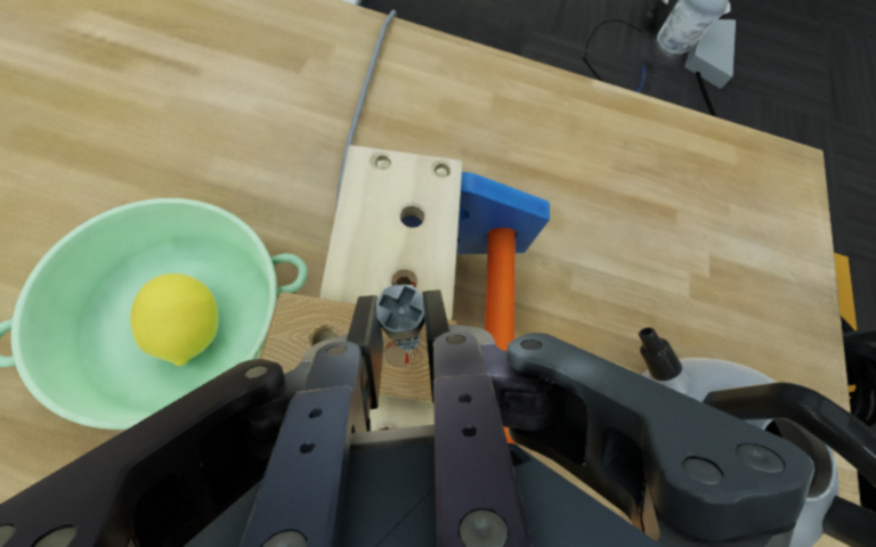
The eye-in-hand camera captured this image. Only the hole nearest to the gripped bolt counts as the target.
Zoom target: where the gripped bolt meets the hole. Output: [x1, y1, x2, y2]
[350, 280, 470, 400]
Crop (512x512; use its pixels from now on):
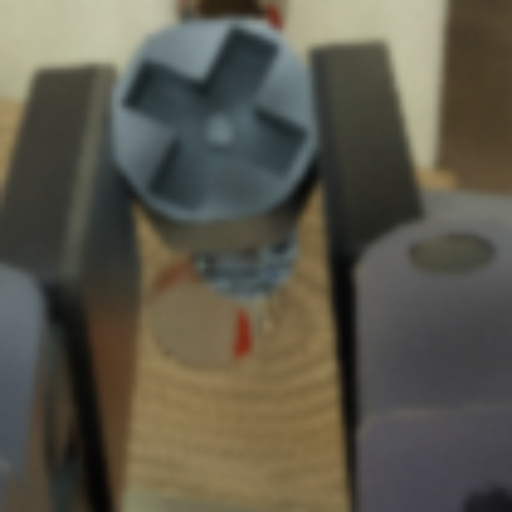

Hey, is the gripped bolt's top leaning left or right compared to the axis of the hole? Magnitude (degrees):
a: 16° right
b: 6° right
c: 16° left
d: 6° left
d

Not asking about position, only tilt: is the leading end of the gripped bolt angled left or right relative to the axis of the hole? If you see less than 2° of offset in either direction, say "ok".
Right

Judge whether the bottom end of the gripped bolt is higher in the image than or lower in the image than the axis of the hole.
Higher
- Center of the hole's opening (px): (208, 306)
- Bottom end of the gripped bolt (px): (248, 263)
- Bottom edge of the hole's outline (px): (206, 366)
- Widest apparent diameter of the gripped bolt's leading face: 79 px
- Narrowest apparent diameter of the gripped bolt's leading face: 76 px
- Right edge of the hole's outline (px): (268, 308)
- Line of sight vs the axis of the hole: 11°
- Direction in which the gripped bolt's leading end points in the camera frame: [-0.01, 0.38, 0.93]

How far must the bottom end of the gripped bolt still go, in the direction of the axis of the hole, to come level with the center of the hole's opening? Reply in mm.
Can't tell exactly from nearly end-on: roughly 8 to 29 mm. A side view would help.
